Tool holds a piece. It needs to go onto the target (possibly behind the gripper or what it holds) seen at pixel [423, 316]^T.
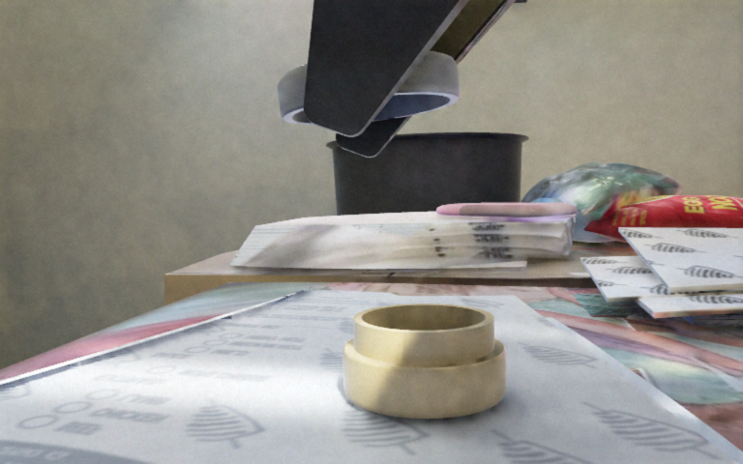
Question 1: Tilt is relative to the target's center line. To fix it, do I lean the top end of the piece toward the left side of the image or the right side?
Right side

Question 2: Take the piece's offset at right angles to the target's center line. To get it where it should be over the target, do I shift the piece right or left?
right

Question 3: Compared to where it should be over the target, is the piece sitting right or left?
left

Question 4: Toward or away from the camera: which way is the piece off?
Toward the camera
